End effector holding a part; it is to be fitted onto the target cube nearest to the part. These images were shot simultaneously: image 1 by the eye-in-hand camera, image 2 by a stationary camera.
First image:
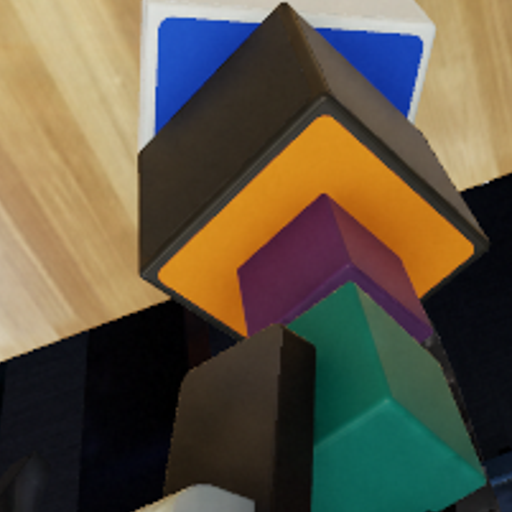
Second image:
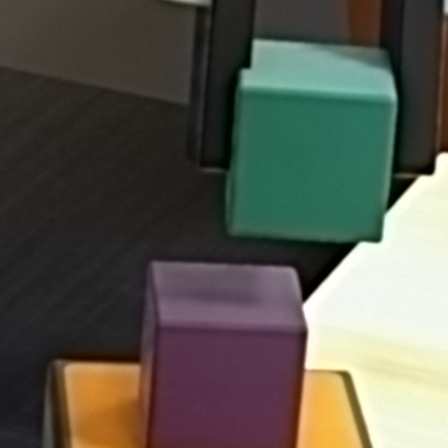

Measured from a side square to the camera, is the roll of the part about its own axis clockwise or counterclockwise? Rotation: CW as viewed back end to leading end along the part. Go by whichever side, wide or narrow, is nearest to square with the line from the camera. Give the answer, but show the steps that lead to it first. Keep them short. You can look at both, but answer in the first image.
Across its leading end, its midline runs from (275, 404) to (397, 321)
Square to the camera, that would run from (259, 383) to (410, 344)
So it's rolled about 27° counterclockwise
Answer: counterclockwise
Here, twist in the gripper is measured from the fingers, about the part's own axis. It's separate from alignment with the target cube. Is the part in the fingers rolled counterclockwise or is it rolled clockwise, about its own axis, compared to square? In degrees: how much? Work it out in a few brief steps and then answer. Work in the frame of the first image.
Across its leading end, its midline runs from (275, 404) to (397, 321)
Square in the fingers, that would run from (280, 407) to (393, 317)
So it's rolled about 5° clockwise
Answer: clockwise, 5°
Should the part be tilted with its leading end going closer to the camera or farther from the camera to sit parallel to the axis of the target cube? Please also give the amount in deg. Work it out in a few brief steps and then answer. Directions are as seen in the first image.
Leading end at (334, 364)
20 mm back along its center line: (360, 461)
If it were straight, that would be at (361, 459)
The difference has a component of 1.6 px farther from the camera
At about 4.6 px/mm, that's 1.6 / 4.6 = 0.3 mm
Its back end leans asin(0.3 / 20) = 1° that way, so its leading end points closer to the camera
Answer: farther, 1°
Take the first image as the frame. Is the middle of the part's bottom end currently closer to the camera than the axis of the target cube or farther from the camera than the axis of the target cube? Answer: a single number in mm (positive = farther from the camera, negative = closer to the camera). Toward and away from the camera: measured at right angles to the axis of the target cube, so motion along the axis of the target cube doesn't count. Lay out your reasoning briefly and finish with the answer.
The first image: leading end at (334, 364), target cube at (343, 341)
The second image: leading end at (302, 212), target cube at (227, 293)
Let g be the gap along the axis, d the offset away from the first image's camera, and s the offset to the right in the first image
s ≈ -2.5 mm
In the first image it looks 3.0 mm out along the axis: 0.68 g + 0.73 d + 0.01 s = 3.0
In the second image it looks 11.1 mm across the axis (right is positive): -0.92 d - 0.39 s = 11.1
Solving: g = 16.3 mm, d = -11.0 mm
Answer: -11.0
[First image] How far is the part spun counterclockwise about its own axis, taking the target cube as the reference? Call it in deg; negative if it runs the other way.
-4
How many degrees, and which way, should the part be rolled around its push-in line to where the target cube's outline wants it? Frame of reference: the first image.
4° counterclockwise.
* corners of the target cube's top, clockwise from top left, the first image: (246, 349), (349, 262), (437, 334), (337, 410)
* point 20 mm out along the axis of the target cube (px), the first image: (367, 420)
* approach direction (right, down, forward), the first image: [-0.14, -0.58, 0.80]
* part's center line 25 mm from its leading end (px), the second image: (315, 68)
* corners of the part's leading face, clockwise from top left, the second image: (225, 180), (375, 190), (383, 246), (226, 236)
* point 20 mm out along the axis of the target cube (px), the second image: (237, 181)
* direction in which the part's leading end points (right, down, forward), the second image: [-0.08, 0.94, 0.32]
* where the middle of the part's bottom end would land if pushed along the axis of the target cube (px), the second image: (293, 304)
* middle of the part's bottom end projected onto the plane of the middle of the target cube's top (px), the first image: (316, 301)
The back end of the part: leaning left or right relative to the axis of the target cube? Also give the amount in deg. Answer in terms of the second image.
left, 1°
